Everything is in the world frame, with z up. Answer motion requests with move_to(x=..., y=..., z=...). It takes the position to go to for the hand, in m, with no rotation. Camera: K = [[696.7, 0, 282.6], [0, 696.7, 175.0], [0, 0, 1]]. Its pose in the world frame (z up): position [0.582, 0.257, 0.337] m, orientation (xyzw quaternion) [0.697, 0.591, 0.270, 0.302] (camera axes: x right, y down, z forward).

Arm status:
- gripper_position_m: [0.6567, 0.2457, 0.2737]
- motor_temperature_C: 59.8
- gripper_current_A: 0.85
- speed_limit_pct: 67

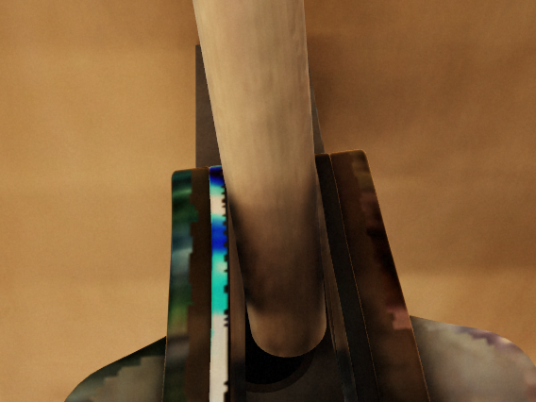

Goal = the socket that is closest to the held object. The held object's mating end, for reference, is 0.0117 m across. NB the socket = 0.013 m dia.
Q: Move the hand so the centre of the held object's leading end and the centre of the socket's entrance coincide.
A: move_to(x=0.6573, y=0.2418, z=0.2757)
